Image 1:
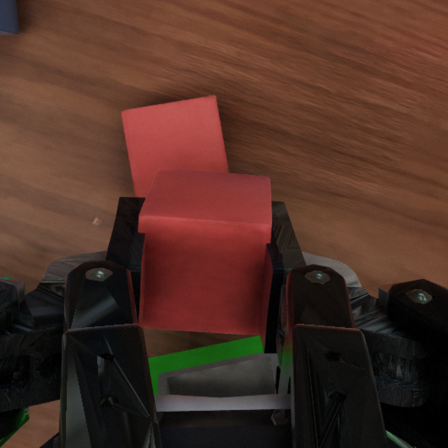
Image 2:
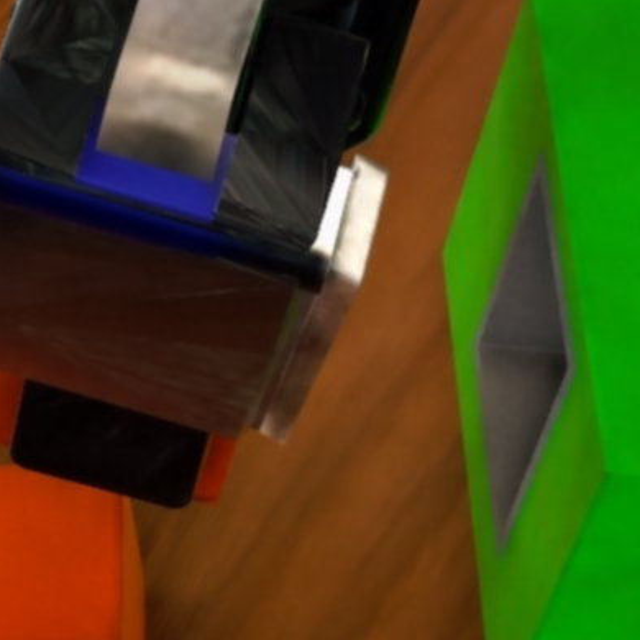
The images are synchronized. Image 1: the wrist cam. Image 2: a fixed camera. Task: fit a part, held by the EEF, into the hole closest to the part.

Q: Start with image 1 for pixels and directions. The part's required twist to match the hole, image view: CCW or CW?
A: CCW
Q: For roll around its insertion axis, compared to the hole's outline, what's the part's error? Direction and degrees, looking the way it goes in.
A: Clockwise 7°
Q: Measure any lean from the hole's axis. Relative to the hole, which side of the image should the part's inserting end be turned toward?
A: Right
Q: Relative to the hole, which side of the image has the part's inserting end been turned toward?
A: Left
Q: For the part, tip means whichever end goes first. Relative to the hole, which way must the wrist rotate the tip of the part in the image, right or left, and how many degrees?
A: Right, 13 degrees
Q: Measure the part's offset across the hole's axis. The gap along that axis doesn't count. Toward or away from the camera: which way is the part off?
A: Away from the camera
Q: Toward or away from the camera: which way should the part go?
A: Toward the camera
